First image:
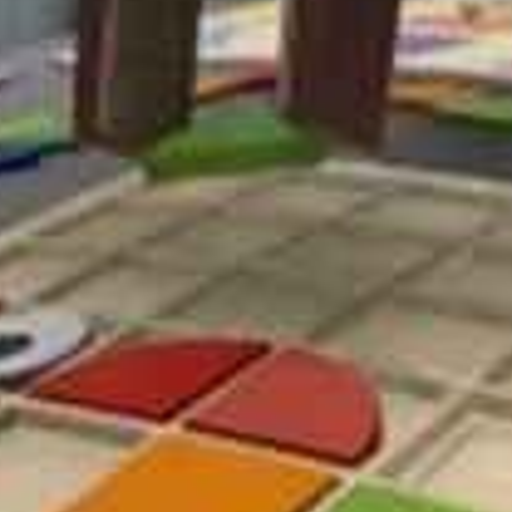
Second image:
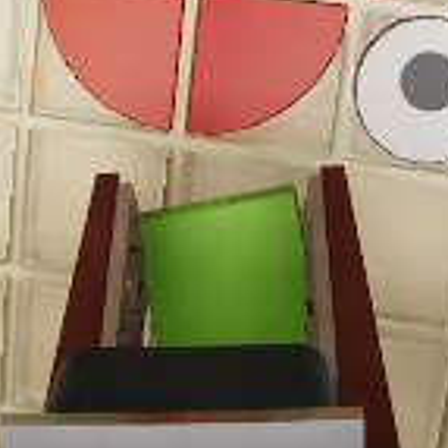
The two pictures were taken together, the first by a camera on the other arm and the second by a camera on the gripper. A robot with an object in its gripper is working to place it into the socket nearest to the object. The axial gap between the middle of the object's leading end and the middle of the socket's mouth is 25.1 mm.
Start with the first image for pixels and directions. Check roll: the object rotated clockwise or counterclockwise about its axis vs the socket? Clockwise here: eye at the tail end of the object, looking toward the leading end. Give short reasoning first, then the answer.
Across its leading end, its midline runs from [176, 161] to [342, 146]
Matched to the socket, that would run from [189, 155] to [331, 152]
So it's rolled about 18° counterclockwise
So: Counterclockwise
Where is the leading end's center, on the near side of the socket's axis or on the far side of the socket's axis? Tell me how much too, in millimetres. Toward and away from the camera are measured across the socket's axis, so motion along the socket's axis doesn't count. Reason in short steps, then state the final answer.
The first image: leading end at [257, 152], socket at [269, 298]
The second image: leading end at [229, 277], socket at [244, 233]
Let g be the gap along the axis, d the offset away from the first image's camera, and s the offset to the right in the first image
s ≈ 0.1 mm
In the first image it looks 23.4 mm out along the axis: 0.93 g + 0.36 d = 23.4
In the second image it looks 0.0 mm across the axis (right is positive): 0.74 d - 0.67 s = 0.0
Solving: g = 25.1 mm, d = 0.1 mm
So: Far side, 0.1 mm
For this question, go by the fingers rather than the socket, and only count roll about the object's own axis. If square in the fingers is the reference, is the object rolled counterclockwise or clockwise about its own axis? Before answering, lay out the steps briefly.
Across its leading end, its midline runs from [176, 161] to [342, 146]
Square in the fingers, that would run from [182, 158] to [338, 149]
So it's rolled about 9° counterclockwise
So: Counterclockwise
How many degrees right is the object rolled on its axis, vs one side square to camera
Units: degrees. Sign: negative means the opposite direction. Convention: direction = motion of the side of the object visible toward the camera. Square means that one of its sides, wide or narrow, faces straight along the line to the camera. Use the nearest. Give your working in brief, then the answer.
Across its leading end, its midline runs from [176, 161] to [342, 146]
Square to the camera, that would run from [170, 168] to [344, 140]
So it's rolled about 19° left
So: -19
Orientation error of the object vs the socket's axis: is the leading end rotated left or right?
Right
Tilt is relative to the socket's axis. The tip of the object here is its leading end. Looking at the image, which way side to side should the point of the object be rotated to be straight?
Left
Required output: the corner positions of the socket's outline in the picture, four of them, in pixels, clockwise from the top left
[152, 318], [251, 262], [384, 283], [290, 341]
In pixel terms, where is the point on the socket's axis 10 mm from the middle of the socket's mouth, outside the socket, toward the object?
[264, 242]
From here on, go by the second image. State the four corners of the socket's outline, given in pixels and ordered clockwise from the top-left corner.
[181, 150], [327, 171], [306, 314], [165, 293]
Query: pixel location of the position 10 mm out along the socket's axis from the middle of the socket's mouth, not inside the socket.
[239, 249]
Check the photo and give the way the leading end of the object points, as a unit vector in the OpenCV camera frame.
[0.04, -0.19, 0.98]
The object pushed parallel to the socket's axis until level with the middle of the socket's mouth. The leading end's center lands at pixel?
[244, 234]
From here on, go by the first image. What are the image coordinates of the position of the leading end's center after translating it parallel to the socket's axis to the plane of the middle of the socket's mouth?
[270, 298]
